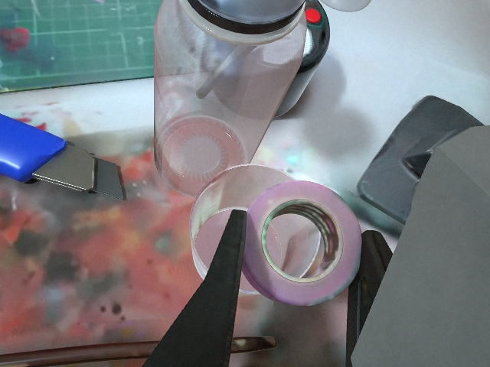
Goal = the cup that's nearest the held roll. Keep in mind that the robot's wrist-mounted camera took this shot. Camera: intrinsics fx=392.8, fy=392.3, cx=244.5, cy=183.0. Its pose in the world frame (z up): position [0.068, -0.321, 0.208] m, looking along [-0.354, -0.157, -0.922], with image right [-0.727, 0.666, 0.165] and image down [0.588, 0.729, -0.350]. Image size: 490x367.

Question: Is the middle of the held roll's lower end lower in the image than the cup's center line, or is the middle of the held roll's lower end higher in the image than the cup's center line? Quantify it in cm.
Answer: Lower, 1.04 cm
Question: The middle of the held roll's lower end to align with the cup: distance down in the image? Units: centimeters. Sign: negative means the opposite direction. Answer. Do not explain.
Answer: -1.04
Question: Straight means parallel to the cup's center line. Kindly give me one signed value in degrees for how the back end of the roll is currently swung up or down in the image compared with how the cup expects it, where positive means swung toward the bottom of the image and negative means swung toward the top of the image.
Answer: +5°
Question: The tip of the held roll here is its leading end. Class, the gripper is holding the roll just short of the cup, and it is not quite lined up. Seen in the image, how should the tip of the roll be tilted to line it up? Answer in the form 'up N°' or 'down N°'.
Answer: down 5°
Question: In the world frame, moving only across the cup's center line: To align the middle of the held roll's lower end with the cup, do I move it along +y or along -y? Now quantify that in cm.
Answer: -y, 1.54 cm
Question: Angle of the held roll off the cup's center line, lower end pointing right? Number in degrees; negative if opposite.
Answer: +4
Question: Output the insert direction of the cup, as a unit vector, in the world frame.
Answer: [0.00, 0.00, -1.00]
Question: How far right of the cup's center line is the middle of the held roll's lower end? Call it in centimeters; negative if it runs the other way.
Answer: +1.14
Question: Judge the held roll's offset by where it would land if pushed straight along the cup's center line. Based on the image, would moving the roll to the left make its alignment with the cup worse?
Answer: No
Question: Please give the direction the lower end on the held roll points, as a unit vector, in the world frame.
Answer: [-0.10, -0.02, -0.99]
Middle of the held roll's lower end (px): (291, 246)
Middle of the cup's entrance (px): (256, 225)
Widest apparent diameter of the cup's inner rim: 131 px
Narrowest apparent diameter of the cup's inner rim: 123 px
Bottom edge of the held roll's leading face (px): (293, 304)
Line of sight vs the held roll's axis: 14°
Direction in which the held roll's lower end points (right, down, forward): [-0.10, 0.27, 0.96]
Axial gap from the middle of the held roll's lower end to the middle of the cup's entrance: 1.04 cm
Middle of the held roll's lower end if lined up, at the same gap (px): (262, 218)
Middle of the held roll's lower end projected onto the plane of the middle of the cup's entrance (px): (284, 251)
